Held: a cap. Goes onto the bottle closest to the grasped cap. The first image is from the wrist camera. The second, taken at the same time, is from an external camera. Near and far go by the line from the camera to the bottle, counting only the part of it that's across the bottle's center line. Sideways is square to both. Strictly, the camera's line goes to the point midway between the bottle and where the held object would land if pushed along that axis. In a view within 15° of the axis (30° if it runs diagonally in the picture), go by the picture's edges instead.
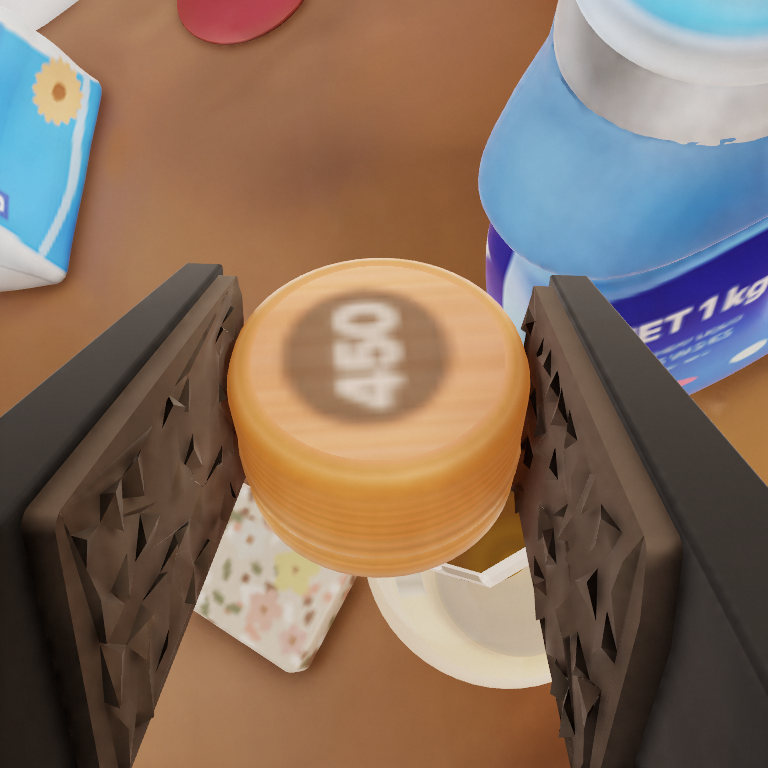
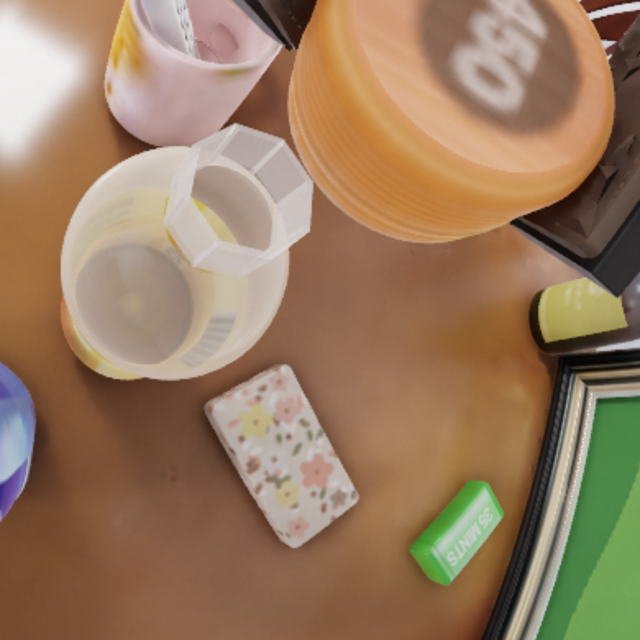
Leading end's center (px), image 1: (381, 454)
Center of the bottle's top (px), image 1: (470, 500)
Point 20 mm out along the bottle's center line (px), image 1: (454, 477)
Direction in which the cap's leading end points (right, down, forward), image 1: [0.01, 0.62, 0.79]
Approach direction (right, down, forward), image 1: [0.22, 0.31, 0.92]
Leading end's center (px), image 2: (418, 113)
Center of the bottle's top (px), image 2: (252, 188)
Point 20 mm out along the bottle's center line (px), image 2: (305, 140)
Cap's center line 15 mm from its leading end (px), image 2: (476, 54)
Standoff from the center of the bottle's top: 37.7 mm
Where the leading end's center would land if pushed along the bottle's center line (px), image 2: (280, 211)
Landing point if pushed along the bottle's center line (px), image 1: (431, 504)
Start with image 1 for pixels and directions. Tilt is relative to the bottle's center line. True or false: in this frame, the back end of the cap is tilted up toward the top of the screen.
True
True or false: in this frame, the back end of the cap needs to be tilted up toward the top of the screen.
False
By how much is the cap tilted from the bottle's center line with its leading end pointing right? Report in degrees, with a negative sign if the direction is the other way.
-11
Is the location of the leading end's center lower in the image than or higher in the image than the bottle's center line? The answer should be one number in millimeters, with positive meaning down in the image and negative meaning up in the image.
0.3
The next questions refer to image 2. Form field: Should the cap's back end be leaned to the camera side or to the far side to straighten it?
The back end should be leaned 21° to the far side.
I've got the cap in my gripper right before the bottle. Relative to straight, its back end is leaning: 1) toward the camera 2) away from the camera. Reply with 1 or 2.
1
